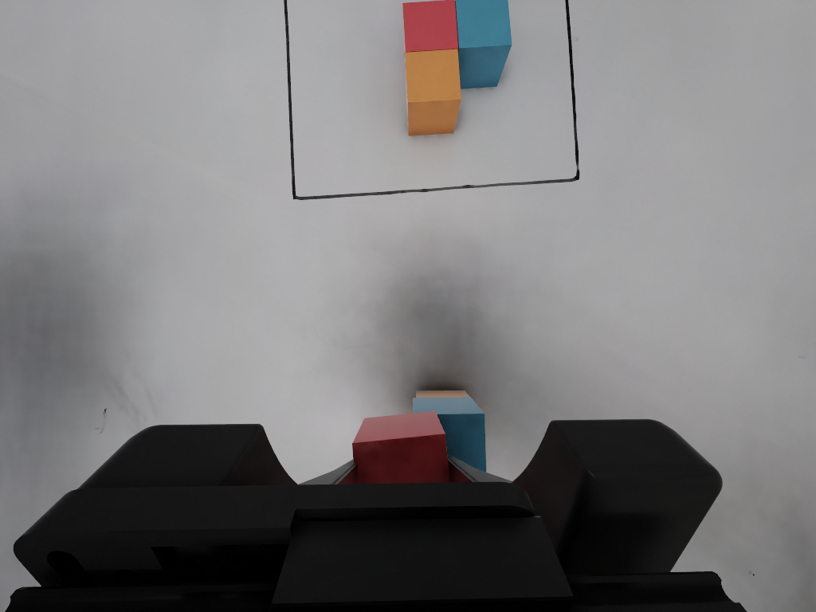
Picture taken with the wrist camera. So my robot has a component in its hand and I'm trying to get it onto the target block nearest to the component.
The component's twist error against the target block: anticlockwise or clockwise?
The twist error is anticlockwise.

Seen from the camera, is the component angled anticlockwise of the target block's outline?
Yes

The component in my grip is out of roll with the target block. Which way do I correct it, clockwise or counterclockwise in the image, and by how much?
Clockwise, by 4°.

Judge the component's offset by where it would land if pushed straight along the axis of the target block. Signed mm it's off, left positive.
25.6 mm

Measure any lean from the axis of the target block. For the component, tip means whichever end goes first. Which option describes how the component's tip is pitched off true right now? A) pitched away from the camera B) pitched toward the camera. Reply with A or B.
A

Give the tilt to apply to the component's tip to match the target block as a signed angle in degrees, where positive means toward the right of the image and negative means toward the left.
+2°

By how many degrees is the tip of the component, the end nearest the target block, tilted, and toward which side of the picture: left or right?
2° to the left

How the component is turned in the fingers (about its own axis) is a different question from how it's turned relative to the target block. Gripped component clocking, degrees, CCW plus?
+5°

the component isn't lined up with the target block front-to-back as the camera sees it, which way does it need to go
back, away from the camera

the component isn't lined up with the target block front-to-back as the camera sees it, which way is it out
forward, toward the camera
